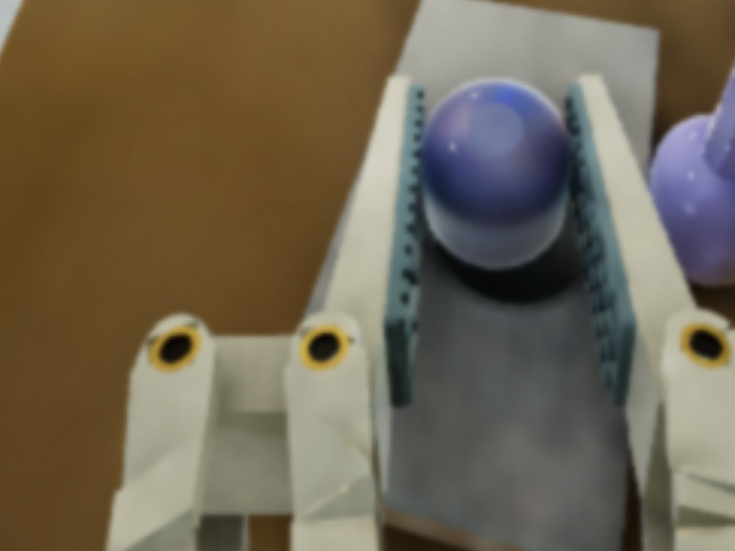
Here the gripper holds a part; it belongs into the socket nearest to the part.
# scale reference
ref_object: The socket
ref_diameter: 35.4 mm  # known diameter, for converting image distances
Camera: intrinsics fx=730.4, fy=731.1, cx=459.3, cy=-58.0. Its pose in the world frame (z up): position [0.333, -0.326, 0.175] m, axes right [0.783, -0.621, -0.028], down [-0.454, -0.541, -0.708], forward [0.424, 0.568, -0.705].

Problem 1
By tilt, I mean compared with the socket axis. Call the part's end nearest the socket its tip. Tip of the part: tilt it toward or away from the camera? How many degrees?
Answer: Toward, 4°
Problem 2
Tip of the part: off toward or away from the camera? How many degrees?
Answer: Away, 4°
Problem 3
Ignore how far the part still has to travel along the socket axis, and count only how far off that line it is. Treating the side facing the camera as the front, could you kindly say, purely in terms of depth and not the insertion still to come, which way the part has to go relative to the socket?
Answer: Toward the front
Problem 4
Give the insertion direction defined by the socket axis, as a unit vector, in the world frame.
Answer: [0.00, 0.00, -1.00]
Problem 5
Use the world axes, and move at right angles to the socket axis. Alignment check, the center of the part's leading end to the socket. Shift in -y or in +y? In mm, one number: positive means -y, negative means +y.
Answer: 5.2
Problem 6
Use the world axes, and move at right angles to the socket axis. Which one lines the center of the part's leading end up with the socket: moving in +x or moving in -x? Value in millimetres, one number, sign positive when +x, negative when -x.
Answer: 1.1
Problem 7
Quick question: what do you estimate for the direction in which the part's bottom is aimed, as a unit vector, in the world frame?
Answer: [0.05, 0.05, -1.00]
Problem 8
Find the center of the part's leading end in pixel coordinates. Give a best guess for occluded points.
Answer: (495, 198)
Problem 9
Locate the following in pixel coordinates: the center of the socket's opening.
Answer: (514, 215)
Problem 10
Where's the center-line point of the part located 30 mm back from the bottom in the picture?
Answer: (495, 134)
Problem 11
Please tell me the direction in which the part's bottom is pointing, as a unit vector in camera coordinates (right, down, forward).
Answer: [0.03, 0.66, 0.75]
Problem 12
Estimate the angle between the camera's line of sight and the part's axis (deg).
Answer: 22 degrees
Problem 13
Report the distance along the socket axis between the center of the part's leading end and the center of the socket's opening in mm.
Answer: 0.9 mm
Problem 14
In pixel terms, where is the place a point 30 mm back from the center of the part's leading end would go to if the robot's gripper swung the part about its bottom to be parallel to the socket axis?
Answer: (496, 123)
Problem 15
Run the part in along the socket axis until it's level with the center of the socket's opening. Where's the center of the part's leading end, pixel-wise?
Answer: (495, 200)
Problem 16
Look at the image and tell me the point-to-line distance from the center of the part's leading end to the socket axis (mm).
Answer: 5.3 mm
